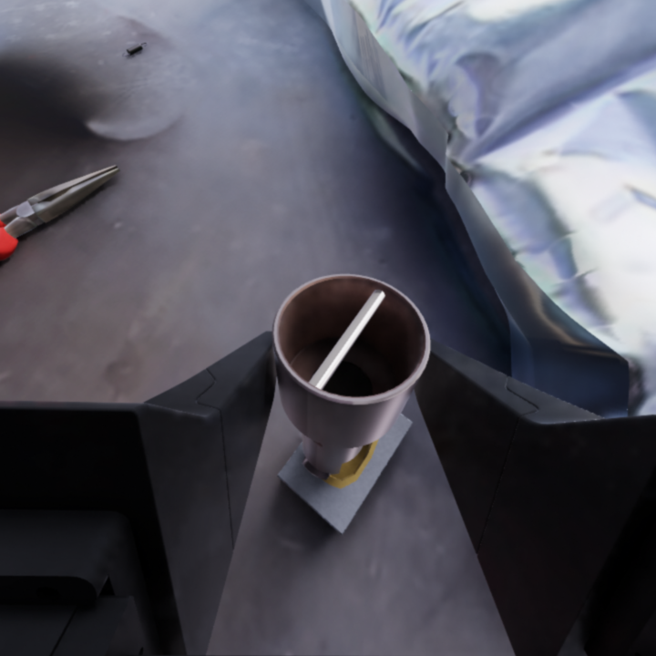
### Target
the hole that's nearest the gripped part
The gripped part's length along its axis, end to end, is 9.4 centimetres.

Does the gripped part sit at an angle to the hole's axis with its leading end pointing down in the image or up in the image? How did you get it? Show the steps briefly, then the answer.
Leading end at (331, 443)
50 mm back along its center line: (338, 398)
If it were straight, that would be at (332, 437)
The difference has a component of 39.6 px up in the image
At about 2.91 px/mm, that's 39.6 / 2.91 = 13.6 mm
Its back end leans asin(13.6 / 50) = 16° that way, so its leading end points down in the image
Answer: down

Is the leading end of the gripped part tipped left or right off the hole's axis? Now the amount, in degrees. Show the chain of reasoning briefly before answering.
Leading end at (331, 443)
50 mm back along its center line: (338, 398)
If it were straight, that would be at (332, 437)
The difference has a component of 7.1 px right
At about 2.77 px/mm, that's 7.1 / 2.77 = 2.6 mm
Its back end leans asin(2.6 / 50) = 3° that way, so its leading end points left
Answer: left, 3°

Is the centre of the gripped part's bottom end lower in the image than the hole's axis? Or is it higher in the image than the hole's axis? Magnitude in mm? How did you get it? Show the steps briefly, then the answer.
Leading end at (331, 443), hole at (346, 441)
Gap along the axis ≈ 3.8 mm
Pushed straight in, it lands at (331, 443)
Its miss has a component of 1.8 px down in the image
Scale that way ≈ 2.19 px/mm
Offset = 1.8 / 2.19 = 0.8 mm
Answer: lower, 0.8 mm
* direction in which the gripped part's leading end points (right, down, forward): [-0.03, 0.65, 0.76]
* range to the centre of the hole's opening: 18.1 cm
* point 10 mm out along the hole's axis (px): (347, 440)
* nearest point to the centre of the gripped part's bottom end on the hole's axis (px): (347, 441)
